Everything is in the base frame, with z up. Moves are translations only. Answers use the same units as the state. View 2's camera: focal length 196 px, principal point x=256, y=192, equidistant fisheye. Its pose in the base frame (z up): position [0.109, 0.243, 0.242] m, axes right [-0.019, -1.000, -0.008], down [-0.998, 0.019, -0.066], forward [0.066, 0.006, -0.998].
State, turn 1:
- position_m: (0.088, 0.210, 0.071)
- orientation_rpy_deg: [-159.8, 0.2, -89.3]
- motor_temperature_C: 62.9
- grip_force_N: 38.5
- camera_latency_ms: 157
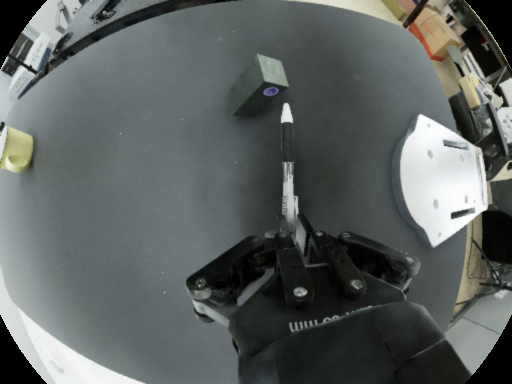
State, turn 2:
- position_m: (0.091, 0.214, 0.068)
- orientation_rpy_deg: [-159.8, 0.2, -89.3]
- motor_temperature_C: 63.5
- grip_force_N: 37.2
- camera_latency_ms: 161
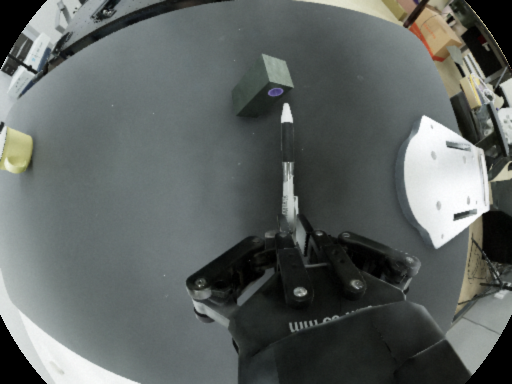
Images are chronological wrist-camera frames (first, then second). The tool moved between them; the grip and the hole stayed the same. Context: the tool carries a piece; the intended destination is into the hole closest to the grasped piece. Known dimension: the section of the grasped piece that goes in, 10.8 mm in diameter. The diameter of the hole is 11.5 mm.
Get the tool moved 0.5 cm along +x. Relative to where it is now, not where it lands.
(0.005, 0.000, 0.000)
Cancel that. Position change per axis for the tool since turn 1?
(0.003, 0.004, -0.003)
